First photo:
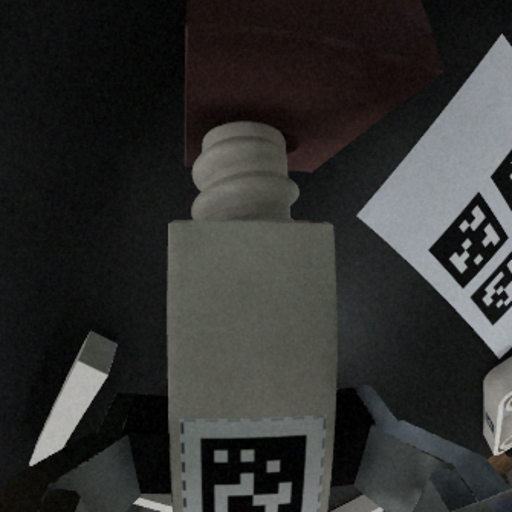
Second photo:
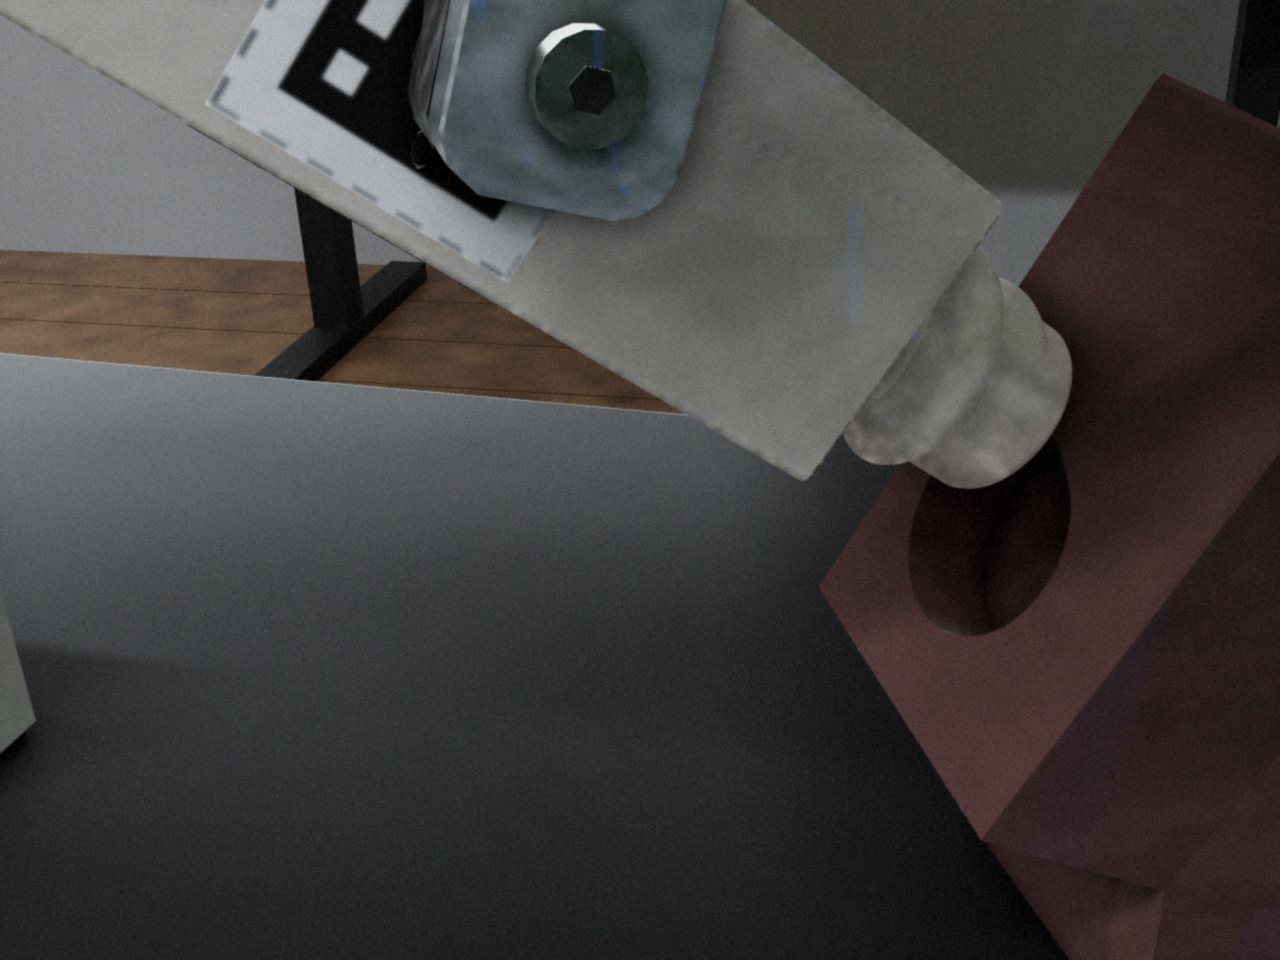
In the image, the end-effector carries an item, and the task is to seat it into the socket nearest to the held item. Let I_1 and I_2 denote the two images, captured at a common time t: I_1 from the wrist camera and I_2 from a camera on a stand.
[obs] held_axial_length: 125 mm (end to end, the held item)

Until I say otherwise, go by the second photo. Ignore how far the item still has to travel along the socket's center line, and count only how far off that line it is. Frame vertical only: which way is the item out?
Toward the top

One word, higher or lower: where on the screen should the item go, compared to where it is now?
lower

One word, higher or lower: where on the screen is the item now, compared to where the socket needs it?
higher

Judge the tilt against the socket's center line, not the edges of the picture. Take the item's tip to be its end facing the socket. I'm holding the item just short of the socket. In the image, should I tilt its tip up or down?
Up

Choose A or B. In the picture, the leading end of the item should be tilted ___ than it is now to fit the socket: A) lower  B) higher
B

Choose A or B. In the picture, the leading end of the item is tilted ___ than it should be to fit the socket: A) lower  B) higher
A
